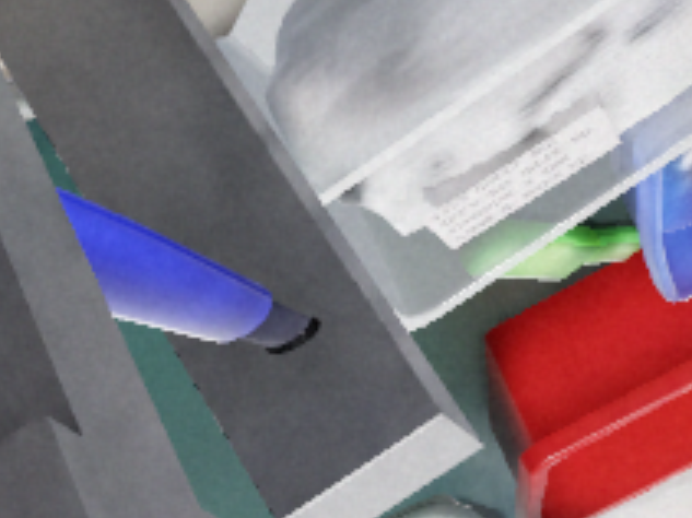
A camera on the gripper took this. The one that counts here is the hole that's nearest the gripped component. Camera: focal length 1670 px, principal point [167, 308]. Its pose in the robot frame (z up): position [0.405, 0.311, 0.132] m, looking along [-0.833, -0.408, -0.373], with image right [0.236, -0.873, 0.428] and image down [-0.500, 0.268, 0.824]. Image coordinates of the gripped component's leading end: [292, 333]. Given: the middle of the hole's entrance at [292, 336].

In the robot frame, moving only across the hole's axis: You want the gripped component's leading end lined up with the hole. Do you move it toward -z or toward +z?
-z
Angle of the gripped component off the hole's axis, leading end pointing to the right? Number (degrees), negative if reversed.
+1.8
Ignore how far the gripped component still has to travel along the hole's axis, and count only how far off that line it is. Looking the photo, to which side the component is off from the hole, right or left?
Right
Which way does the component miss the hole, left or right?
right
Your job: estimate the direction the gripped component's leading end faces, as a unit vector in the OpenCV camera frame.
[0.39, 0.13, 0.91]
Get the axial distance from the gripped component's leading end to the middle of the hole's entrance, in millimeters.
10 mm
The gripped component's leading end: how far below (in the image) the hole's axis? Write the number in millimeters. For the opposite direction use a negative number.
+2
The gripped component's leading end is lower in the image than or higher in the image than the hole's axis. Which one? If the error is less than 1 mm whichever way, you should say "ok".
Lower
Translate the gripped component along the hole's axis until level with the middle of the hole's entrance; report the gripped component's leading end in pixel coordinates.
[314, 348]
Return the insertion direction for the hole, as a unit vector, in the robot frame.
[-0.78, -0.63, 0.00]
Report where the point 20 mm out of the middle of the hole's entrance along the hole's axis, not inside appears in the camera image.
[247, 304]
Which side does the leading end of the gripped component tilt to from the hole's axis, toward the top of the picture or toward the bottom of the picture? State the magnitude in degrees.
Up, 5.0 degrees
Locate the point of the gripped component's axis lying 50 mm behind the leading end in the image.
[140, 277]
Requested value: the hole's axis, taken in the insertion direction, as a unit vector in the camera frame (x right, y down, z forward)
[0.36, 0.22, 0.91]
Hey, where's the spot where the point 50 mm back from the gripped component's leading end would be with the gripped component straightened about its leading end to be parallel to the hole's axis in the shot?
[153, 236]
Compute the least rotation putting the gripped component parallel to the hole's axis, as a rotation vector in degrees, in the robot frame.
[-2, 3, -4]
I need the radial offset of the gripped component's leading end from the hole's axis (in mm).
4 mm
